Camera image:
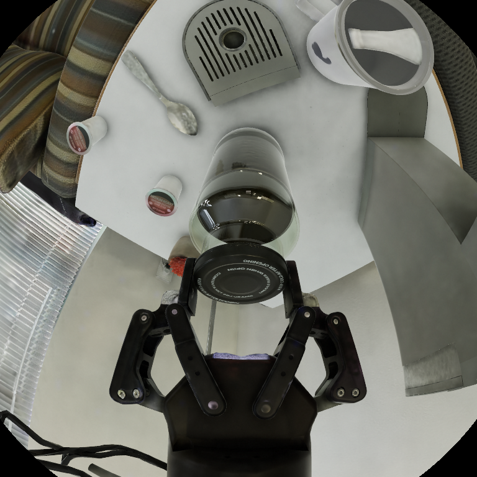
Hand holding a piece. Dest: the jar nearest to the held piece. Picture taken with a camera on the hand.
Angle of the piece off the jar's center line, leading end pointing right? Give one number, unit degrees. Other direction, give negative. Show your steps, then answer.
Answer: Leading end at (240, 273)
10 mm back along its center line: (240, 285)
If it were straight, that would be at (239, 285)
The difference has a component of 0.8 px right
At about 1.45 px/mm, that's 0.8 / 1.45 = 0.6 mm
Its rear end leans asin(0.6 / 10) = 3° that way, so its leading end points left
=> -3

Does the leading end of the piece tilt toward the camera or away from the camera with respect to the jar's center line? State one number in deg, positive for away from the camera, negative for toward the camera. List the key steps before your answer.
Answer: If it were straight, the piece would be seen about 56° from end-on
It's seen about 57° from end-on
Its rear end leans 57 - 56 = 1° away from the camera, so its leading end points toward the camera
=> -1

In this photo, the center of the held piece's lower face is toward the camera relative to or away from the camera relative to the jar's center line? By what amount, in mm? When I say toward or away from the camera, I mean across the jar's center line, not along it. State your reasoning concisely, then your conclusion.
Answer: Leading end at (240, 273), jar at (241, 267)
Gap along the axis ≈ 2.2 mm
Pushed straight on, it lands at (240, 270)
Its miss has a component of 3.9 px away from the camera
Scale that way ≈ 0.8 px/mm
Offset = 3.9 / 0.8 = 4.9 mm
=> Away, 4.9 mm
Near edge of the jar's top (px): (243, 237)
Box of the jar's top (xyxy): [199, 237, 284, 288]
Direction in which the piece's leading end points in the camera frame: [0.01, -0.73, 0.68]
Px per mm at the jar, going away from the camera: 0.8
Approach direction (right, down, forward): [0.06, -0.73, 0.68]
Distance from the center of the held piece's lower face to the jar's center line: 4.9 mm
